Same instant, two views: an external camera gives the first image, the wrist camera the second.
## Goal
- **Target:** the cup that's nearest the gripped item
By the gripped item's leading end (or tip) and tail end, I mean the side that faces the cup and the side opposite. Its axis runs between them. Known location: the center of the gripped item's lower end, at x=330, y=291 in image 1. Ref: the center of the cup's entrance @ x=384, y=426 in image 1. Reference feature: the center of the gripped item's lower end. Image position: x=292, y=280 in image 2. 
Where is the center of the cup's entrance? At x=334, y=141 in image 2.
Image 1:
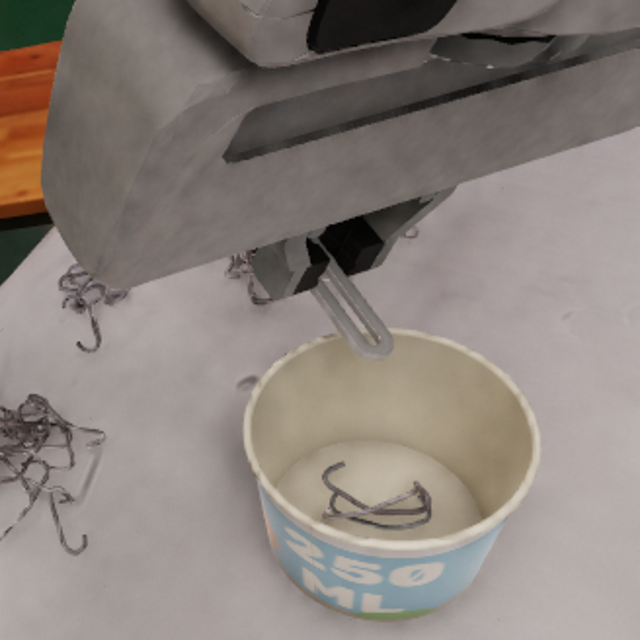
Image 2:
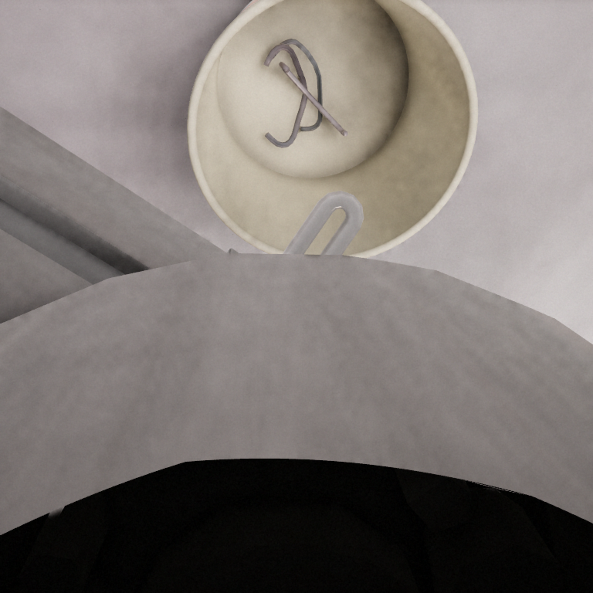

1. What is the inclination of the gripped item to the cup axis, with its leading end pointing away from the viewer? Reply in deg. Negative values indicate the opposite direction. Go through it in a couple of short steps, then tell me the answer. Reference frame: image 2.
Leading end at x=292, y=280
10 mm back along its center line: x=294, y=288
If it were straight, that would be at x=295, y=299
The difference has a component of 9.8 px toward the viewer
At about 2.96 px/mm, that's 9.8 / 2.96 = 3.3 mm
Its tail end leans asin(3.3 / 10) = 19° that way, so its leading end points away from the viewer
So: 19
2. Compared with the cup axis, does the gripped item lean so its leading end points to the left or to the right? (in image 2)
left
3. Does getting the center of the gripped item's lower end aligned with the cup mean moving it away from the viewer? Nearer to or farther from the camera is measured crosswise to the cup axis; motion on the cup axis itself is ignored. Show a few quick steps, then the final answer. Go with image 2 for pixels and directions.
Image 2: leading end at x=292, y=280, cup at x=334, y=141
Image 1: leading end at x=330, y=291, cup at x=384, y=426
Let g be the gap along the axis, d the offset away from image 2's camera, and s the offset to the right in image 2
s ≈ -22.5 mm
In image 2 it looks 32.0 mm out along the axis: 0.37 g + 0.92 d + 0.14 s = 32.0
In image 1 it looks 42.8 mm out along the axis: 0.61 g - 0.02 d - 0.79 s = 42.8
Solving: g = 41.7 mm, d = 21.4 mm
So: no
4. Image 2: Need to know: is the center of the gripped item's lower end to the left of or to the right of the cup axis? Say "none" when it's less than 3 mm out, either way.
left
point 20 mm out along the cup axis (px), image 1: x=389, y=389
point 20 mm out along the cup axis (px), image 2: x=343, y=165
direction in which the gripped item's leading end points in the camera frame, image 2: [-0.07, -0.26, 0.96]
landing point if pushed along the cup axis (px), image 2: x=283, y=215
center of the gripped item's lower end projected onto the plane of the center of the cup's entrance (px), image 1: x=326, y=371
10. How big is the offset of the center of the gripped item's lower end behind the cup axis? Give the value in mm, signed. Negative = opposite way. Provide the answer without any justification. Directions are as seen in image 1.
23.1
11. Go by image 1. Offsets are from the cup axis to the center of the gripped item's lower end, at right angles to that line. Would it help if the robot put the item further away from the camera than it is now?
No
